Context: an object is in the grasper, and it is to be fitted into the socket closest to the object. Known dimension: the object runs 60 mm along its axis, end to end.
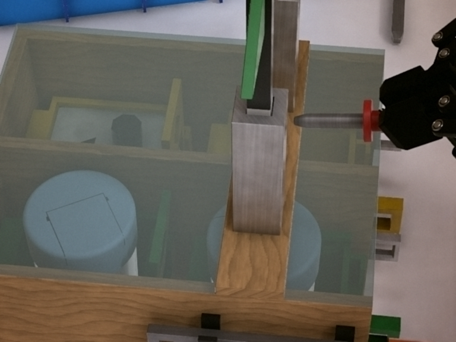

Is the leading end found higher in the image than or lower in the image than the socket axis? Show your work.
Leading end at (294, 121), socket at (285, 128)
Gap along the axis ≈ 3.3 mm
Pushed straight in, it lands at (285, 120)
Its miss has a component of 8.1 px toward the top of the picture
Scale that way ≈ 2.58 px/mm
Offset = 8.1 / 2.58 = 3.1 mm
Final answer: higher
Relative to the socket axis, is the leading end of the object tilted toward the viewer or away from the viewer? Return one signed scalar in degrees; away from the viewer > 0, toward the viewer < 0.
5
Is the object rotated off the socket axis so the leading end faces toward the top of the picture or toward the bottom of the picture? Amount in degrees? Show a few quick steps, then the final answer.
Leading end at (294, 121)
30 mm back along its center line: (372, 120)
If it were straight, that would be at (372, 127)
The difference has a component of 6.1 px toward the top of the picture
At about 2.61 px/mm, that's 6.1 / 2.61 = 2.3 mm
Its tail end leans asin(2.3 / 30) = 4° that way, so its leading end points toward the bottom of the picture
Final answer: 4 degrees down
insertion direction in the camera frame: [-0.99, -0.08, 0.08]
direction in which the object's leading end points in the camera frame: [-0.99, 0.00, 0.17]
